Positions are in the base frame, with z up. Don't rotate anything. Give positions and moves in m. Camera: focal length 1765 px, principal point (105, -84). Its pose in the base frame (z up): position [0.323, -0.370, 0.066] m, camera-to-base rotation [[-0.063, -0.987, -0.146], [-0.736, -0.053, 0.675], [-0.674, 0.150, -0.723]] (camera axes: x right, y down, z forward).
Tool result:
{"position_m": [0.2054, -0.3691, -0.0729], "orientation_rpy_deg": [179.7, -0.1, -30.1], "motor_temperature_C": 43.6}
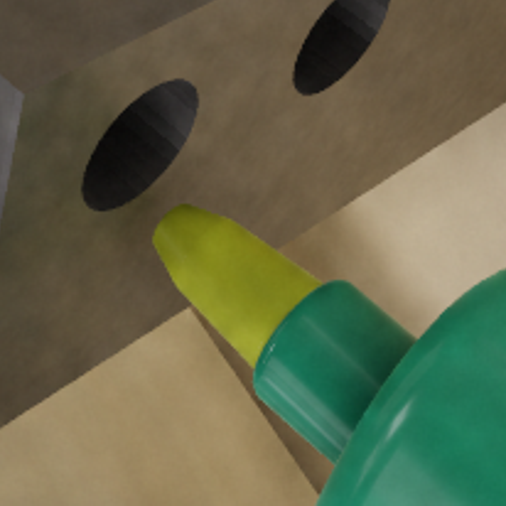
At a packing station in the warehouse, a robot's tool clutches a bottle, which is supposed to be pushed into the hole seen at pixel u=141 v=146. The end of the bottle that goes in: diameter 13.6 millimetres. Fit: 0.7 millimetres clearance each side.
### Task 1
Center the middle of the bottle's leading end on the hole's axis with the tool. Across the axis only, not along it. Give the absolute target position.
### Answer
[0.2139, -0.3737, -0.0669]
